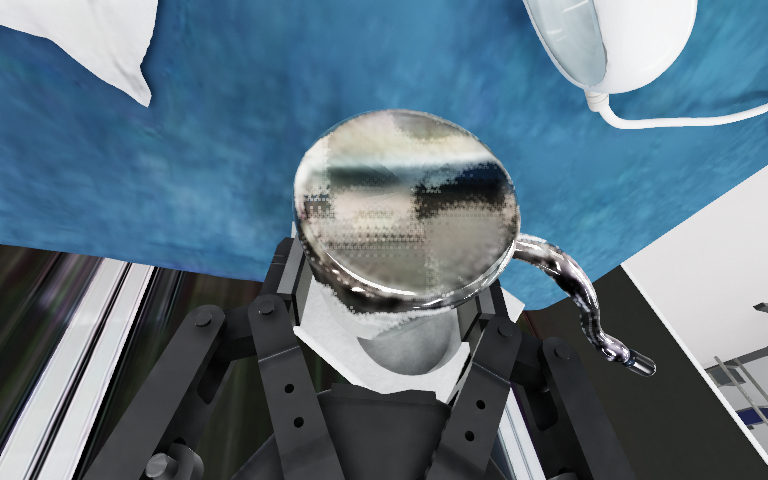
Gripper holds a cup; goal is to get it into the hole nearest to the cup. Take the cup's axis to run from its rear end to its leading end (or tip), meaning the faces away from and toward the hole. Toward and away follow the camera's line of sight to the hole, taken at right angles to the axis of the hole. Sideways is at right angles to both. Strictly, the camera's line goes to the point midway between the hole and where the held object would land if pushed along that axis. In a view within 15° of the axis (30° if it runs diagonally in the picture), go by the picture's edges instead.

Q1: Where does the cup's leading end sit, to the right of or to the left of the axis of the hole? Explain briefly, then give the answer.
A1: Leading end at x=377, y=284, hole at x=410, y=311
Gap along the axis ≈ 17.3 mm
Pushed straight in, it lands at x=373, y=294
Its miss has a component of 40.3 px to the left
Scale that way ≈ 1.75 px/mm
Offset = 40.3 / 1.75 = 23.0 mm
=> Left
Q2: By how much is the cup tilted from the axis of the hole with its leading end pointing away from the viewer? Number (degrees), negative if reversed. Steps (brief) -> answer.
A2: If it were straight, the cup would be seen about 20° from end-on
It's seen about 20° from end-on
Its rear end leans 20 - 20 = 0°
=> 0
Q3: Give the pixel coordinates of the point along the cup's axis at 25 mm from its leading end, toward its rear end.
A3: x=383, y=267
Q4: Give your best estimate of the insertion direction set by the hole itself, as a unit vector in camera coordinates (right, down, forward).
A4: [-0.13, 0.44, 0.89]
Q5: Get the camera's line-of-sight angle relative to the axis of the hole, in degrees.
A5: 18
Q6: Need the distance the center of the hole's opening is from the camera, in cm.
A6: 19.5 cm
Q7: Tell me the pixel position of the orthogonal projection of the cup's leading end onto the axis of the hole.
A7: x=416, y=303
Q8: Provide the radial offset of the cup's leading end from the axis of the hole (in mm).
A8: 23.1
